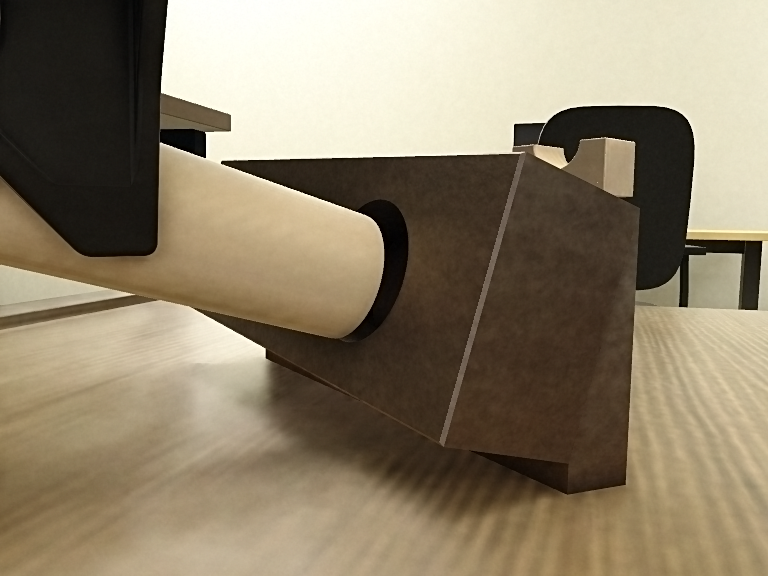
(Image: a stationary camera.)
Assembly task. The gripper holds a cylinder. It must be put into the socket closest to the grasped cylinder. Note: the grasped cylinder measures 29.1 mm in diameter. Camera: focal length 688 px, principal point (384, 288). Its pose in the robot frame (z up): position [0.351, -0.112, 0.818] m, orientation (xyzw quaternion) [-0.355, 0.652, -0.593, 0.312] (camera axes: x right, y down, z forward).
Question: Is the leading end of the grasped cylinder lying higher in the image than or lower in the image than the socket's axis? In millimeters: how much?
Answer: lower, 2.4 mm
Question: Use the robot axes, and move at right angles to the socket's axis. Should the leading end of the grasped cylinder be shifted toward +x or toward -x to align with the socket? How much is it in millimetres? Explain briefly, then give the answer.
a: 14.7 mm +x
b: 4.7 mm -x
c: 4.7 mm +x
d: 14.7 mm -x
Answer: Move toward the bottom of the picture ≈ -2.4 mm, along [0.07, 0.27, -0.96]
Move further from the camera ≈ -4.5 mm, along [1.00, -0.02, 0.07]
x: -2.4 × 0.07 + -4.5 × 1.0 = -4.7 mm
Answer: b
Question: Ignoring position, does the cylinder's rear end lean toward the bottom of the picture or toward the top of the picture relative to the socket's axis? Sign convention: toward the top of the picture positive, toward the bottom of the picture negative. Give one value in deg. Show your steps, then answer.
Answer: Leading end at (346, 276)
30 mm back along its center line: (225, 241)
If it were straight, that would be at (224, 241)
The difference has a component of 0.2 px toward the bottom of the picture
At about 4.89 px/mm, that's 0.2 / 4.89 = 0.0 mm
Its rear end leans asin(0.0 / 30) = 0° that way
Answer: 0
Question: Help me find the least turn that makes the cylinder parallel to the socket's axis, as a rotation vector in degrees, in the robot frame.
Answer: [0, 0, 0]
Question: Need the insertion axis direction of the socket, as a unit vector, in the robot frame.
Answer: [0.00, -0.96, -0.27]
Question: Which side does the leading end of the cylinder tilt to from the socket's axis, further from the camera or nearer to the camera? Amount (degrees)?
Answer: 0°
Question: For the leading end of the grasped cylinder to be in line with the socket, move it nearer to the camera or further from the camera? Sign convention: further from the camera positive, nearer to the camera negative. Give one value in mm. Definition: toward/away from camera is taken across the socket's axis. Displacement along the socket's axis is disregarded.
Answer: -4.5
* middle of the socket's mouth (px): (362, 270)
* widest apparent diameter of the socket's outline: 147 px
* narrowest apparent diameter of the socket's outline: 77 px
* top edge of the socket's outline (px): (383, 199)
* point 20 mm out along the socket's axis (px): (283, 246)
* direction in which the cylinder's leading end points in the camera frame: [0.79, 0.23, 0.56]
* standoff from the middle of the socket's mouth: 0.9 mm
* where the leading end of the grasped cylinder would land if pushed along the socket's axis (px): (349, 277)
